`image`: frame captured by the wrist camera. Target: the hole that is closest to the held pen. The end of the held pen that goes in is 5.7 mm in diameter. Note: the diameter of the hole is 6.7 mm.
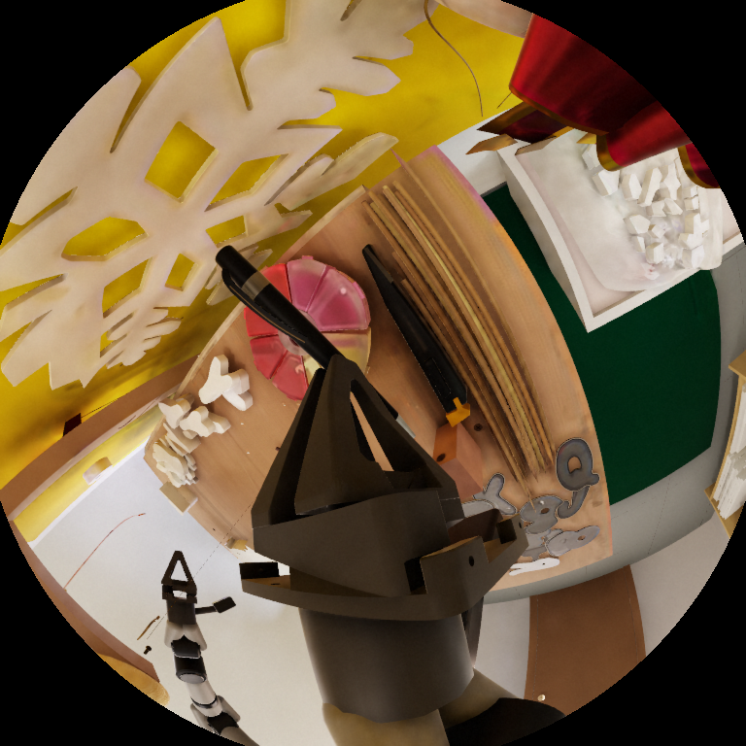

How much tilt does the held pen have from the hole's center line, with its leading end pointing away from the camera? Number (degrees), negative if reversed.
11

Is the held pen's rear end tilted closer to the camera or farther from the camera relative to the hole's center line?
closer

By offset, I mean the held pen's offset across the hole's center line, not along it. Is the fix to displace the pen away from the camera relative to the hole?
Yes

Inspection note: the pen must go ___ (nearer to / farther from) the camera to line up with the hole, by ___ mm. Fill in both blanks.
Farther from, 3 mm
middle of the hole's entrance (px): (440, 457)
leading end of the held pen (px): (414, 437)
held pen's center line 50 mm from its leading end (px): (356, 383)
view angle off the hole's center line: 59°
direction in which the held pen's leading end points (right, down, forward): [0.67, 0.66, 0.33]
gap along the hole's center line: 25 mm
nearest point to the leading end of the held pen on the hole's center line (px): (418, 431)
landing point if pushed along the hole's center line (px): (437, 463)
